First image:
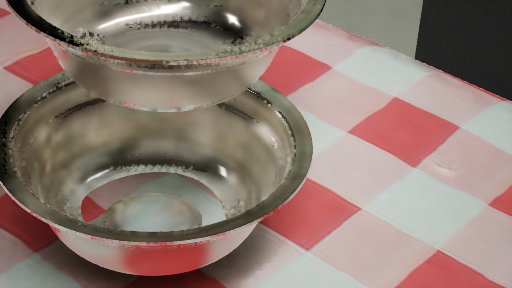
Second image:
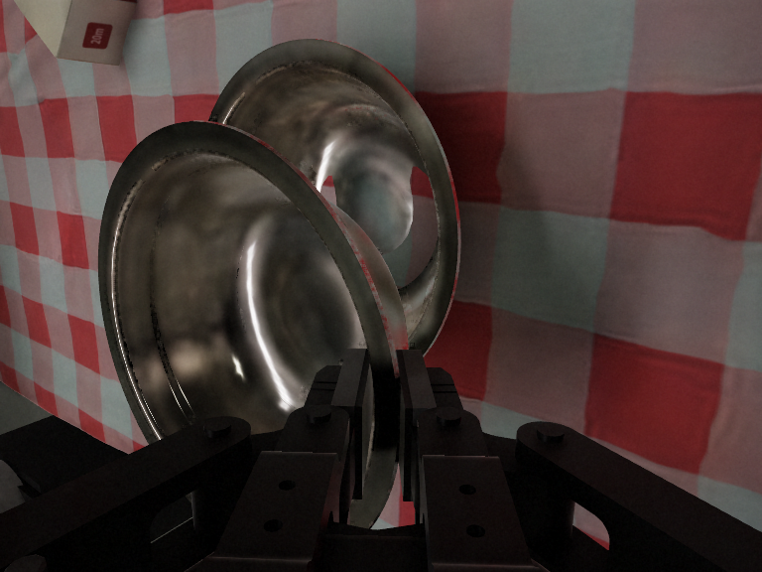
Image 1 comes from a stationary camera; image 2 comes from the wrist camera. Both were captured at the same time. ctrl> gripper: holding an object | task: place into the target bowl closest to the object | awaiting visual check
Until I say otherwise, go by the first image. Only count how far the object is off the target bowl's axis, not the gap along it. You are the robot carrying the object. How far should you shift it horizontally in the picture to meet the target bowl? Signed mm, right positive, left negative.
-5.1 mm

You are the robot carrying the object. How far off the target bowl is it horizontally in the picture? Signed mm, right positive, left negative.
+5.1 mm

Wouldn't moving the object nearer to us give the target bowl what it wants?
Yes

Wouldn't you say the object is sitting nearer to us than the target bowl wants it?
No

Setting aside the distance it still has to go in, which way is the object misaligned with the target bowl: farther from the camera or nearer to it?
Farther
